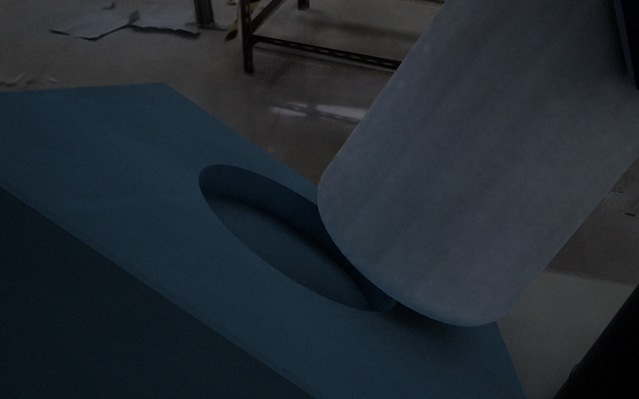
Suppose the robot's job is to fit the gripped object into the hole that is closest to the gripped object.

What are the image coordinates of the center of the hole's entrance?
(301, 232)
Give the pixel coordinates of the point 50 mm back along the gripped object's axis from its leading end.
(536, 78)
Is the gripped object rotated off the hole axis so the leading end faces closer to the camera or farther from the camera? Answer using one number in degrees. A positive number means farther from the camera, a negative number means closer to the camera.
14
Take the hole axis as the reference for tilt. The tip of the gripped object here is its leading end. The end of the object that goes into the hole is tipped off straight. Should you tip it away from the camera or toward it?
toward
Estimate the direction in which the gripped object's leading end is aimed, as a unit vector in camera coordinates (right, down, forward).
[-0.47, 0.74, 0.48]
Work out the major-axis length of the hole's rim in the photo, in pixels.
235 px
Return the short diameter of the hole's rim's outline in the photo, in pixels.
75 px
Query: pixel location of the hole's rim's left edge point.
(210, 165)
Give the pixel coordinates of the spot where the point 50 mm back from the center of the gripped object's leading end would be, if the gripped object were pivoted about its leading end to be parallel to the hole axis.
(534, 76)
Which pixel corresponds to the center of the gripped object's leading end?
(407, 245)
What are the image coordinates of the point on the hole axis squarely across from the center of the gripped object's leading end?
(327, 194)
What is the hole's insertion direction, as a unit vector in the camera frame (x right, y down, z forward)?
[-0.55, 0.80, 0.25]
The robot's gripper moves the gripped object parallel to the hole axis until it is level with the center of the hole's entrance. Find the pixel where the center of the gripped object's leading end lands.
(381, 280)
